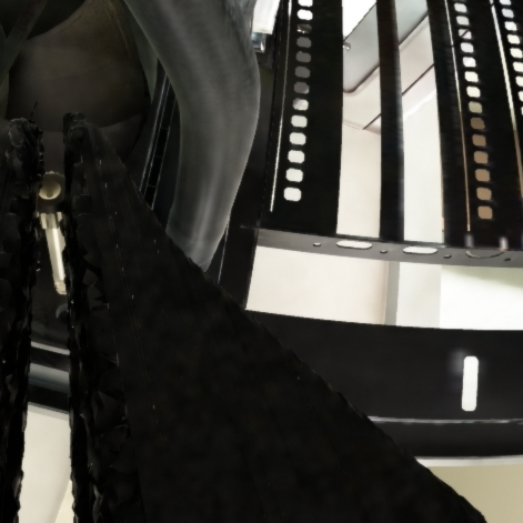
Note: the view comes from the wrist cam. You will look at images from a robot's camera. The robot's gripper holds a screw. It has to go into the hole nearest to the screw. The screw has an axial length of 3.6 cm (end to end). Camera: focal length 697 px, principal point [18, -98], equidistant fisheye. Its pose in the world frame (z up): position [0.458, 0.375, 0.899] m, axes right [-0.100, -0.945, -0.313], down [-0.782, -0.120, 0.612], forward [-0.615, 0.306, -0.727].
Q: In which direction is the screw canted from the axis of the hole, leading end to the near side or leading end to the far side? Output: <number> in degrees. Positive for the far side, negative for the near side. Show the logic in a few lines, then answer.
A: Leading end at [64, 287]
30 mm back along its center line: [52, 209]
If it were straight, that would be at [55, 221]
The difference has a component of 12.5 px to the far side
At about 5.71 px/mm, that's 12.5 / 5.71 = 2.2 mm
Its tail end leans asin(2.2 / 30) = 4° that way, so its leading end points to the near side
So: -4

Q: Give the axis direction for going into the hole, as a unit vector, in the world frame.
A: [-1.00, 0.00, 0.00]

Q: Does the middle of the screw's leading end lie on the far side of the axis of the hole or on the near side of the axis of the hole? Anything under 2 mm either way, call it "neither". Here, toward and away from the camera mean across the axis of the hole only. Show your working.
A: Leading end at [64, 287], hole at [68, 313]
Gap along the axis ≈ 1.2 mm
Pushed straight in, it lands at [64, 289]
Its miss has a component of 24.4 px to the far side
Scale that way ≈ 4.81 px/mm
Offset = 24.4 / 4.81 = 5.1 mm
So: far side

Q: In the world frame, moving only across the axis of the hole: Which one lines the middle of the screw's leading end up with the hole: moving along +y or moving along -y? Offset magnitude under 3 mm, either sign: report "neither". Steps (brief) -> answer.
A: Move right ≈ -0.1 mm, along [0.00, -0.92, -0.40]
Move to the far side ≈ -5.1 mm, along [0.00, 0.40, -0.92]
y: -0.1 × -0.92 + -5.1 × 0.4 = -1.9 mm
So: neither

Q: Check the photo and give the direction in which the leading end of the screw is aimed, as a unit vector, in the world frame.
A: [-1.00, -0.04, 0.06]

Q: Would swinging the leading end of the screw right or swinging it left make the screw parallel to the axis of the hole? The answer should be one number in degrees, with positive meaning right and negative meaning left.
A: 0

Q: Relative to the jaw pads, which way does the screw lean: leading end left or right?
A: right
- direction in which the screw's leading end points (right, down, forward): [0.11, 0.82, 0.56]
